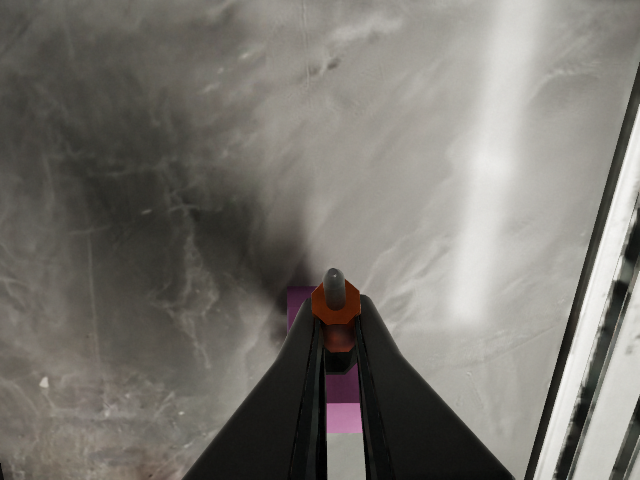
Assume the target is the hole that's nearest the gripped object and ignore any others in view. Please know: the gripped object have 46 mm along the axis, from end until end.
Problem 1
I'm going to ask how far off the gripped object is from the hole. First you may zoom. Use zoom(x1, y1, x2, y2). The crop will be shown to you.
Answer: zoom(220, 200, 440, 420)
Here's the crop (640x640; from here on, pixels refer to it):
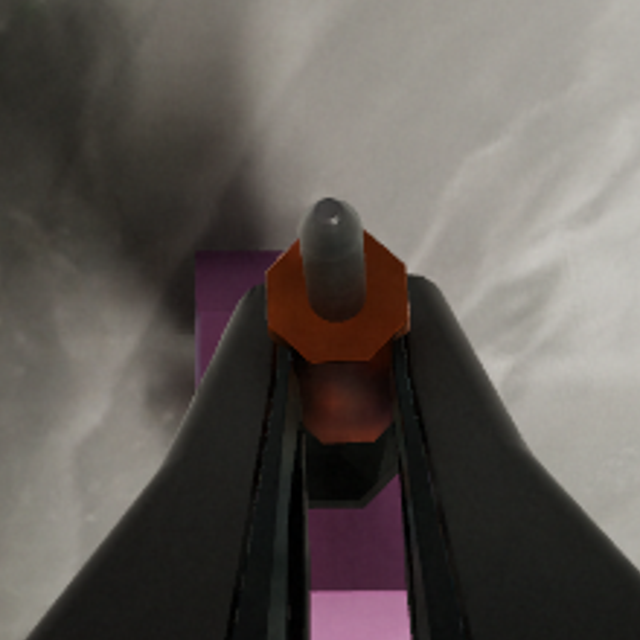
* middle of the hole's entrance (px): (330, 437)
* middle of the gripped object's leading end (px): (346, 382)
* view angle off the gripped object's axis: 16°
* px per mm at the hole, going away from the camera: 8.7
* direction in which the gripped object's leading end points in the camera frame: [0.06, 0.41, 0.91]
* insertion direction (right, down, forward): [-0.05, 0.52, 0.85]
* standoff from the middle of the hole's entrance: 20 mm
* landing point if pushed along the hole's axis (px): (332, 459)
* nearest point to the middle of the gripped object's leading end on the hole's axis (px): (343, 359)
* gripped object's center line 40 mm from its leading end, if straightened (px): (382, 179)
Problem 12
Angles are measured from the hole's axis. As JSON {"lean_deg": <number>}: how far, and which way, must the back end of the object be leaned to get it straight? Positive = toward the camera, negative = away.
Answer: {"lean_deg": -8}
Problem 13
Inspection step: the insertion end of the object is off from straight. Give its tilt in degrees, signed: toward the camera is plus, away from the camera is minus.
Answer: -8°
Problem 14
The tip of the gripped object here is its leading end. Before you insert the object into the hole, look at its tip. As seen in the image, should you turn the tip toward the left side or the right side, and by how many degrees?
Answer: The left side, 5 degrees
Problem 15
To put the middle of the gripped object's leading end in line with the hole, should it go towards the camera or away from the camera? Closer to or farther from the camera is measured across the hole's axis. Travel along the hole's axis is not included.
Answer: away
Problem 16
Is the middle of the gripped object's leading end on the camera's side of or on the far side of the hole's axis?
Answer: camera's side
